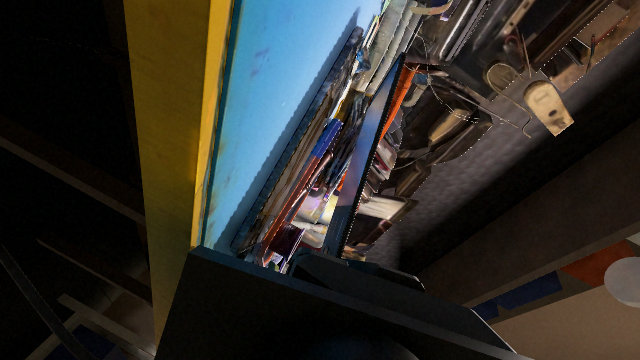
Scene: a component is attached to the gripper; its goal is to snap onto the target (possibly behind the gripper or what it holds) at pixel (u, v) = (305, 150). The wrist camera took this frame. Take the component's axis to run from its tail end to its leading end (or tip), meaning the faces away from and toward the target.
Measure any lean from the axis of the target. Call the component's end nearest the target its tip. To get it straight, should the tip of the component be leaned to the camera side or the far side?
Lean it 4° to the far side.

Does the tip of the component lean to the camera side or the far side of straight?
It leans to the camera side, by 4°.

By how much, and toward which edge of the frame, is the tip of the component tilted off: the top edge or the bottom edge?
9° toward the bottom edge

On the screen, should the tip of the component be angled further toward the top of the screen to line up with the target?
Yes

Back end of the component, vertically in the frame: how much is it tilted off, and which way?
9°, up
